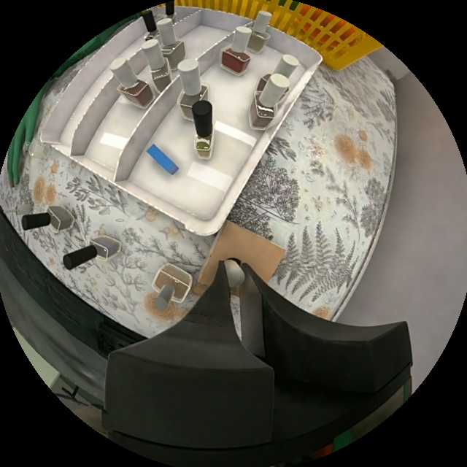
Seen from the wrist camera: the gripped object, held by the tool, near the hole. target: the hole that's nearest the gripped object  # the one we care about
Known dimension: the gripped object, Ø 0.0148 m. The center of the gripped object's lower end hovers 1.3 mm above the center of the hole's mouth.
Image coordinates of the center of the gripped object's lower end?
(229, 268)
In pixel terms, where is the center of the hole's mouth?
(232, 268)
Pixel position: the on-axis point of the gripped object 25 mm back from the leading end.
(233, 276)
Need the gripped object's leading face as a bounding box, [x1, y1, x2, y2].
[220, 259, 238, 276]
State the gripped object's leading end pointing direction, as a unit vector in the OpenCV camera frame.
[-0.13, -0.02, 0.99]
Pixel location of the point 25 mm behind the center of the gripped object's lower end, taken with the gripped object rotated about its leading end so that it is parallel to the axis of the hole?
(233, 281)
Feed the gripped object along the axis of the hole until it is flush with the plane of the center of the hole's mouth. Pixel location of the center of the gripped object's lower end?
(229, 267)
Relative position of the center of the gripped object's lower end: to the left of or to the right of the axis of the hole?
Left
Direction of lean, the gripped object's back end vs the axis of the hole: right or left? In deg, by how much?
Right, 3°
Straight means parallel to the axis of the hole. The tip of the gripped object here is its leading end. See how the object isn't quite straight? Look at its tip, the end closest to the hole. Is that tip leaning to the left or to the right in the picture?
Left
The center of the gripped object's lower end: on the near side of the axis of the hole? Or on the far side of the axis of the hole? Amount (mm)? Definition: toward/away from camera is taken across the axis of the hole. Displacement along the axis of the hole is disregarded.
Near side, 1.6 mm
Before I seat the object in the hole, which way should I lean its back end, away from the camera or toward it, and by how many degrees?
Away from the camera, by 8 degrees.
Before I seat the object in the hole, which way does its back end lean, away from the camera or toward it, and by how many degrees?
Toward the camera, by 8 degrees.
